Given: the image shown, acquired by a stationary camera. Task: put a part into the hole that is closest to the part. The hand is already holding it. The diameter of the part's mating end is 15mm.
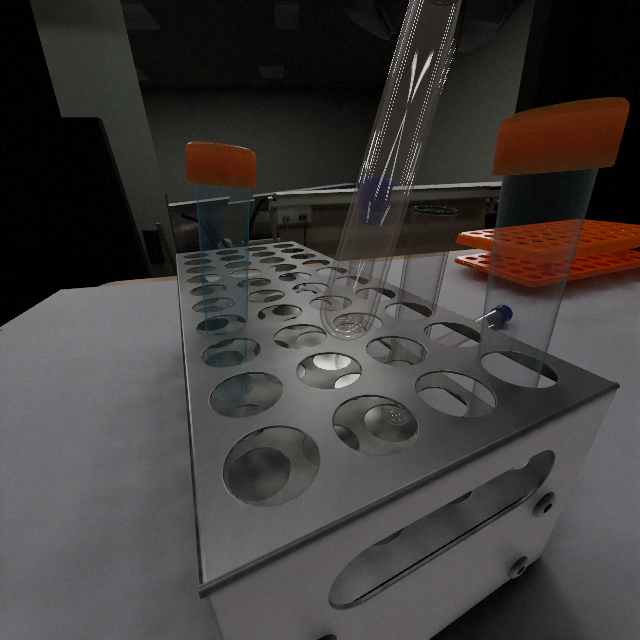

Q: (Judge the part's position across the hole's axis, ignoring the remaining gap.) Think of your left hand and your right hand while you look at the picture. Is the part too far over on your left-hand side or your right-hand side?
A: It's too far over on the right-hand side.

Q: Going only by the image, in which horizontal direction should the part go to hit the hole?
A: Leftward

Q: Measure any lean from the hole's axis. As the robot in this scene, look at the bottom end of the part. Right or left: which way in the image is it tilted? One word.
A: left

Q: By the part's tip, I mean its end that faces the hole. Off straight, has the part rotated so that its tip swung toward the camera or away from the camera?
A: Toward the camera

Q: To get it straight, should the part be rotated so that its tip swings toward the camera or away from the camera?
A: Away from the camera
